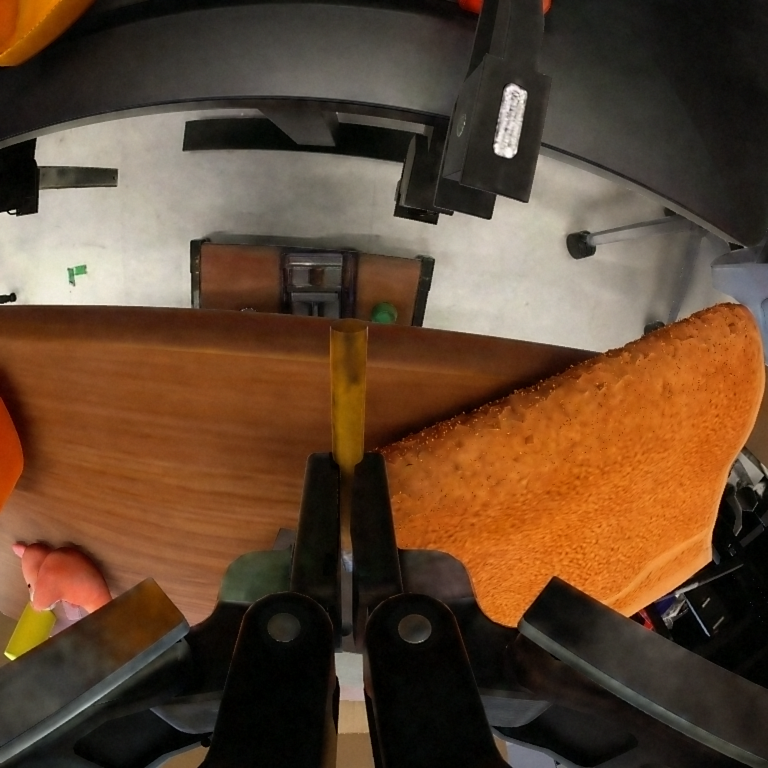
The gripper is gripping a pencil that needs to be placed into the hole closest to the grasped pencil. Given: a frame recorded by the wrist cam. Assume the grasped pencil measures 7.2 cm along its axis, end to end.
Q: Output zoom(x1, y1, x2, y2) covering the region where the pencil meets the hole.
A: zoom(260, 450, 490, 680)
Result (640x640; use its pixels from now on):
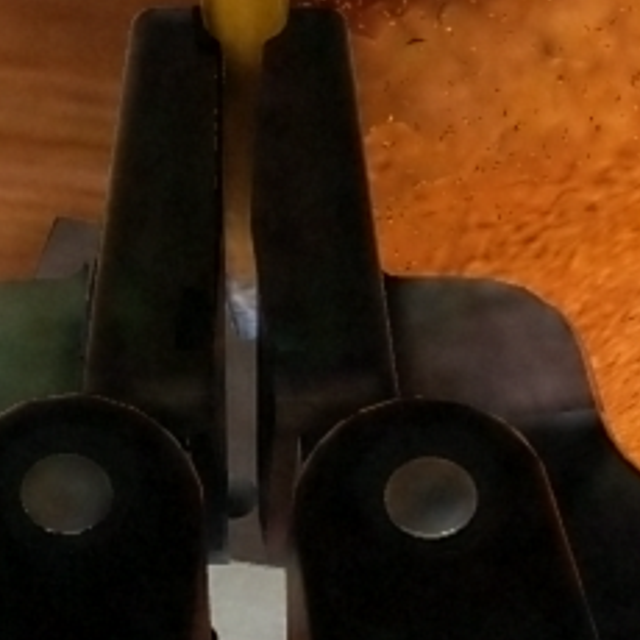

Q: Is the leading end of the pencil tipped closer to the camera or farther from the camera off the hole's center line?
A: farther

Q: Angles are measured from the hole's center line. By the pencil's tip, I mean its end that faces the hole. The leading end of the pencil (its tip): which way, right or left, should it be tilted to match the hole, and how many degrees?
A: Left, 4°

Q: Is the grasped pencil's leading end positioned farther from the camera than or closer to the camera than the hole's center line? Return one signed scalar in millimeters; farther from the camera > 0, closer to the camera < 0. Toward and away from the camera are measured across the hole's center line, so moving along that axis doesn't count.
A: 3.5

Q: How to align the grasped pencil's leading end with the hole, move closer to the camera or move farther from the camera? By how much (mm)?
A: 3.5 mm closer

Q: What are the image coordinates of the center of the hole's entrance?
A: (230, 495)

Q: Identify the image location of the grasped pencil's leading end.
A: (248, 325)

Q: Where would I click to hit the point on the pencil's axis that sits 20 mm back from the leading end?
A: (246, 207)

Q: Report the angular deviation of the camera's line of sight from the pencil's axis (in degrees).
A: 32

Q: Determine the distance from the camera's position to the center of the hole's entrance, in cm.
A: 13.9 cm

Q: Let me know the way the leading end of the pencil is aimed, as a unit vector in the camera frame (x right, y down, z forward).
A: [-0.05, 0.86, 0.51]

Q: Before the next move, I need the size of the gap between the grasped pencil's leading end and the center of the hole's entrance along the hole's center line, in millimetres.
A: 33.2

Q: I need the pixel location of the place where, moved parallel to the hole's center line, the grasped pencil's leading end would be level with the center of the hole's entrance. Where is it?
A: (231, 471)
